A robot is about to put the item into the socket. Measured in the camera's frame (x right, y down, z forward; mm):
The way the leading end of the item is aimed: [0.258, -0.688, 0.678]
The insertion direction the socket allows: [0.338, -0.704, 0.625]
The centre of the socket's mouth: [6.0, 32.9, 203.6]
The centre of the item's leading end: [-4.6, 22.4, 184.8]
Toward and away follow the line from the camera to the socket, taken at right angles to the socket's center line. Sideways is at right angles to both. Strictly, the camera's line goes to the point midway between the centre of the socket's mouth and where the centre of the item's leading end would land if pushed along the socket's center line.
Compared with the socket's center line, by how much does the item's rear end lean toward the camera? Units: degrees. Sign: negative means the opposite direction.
+4
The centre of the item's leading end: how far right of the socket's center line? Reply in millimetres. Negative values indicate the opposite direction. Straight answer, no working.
-12.8
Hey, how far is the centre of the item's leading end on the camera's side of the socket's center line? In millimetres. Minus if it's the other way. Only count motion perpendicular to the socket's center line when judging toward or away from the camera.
+18.7
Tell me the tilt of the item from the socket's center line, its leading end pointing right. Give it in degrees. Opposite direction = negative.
-4
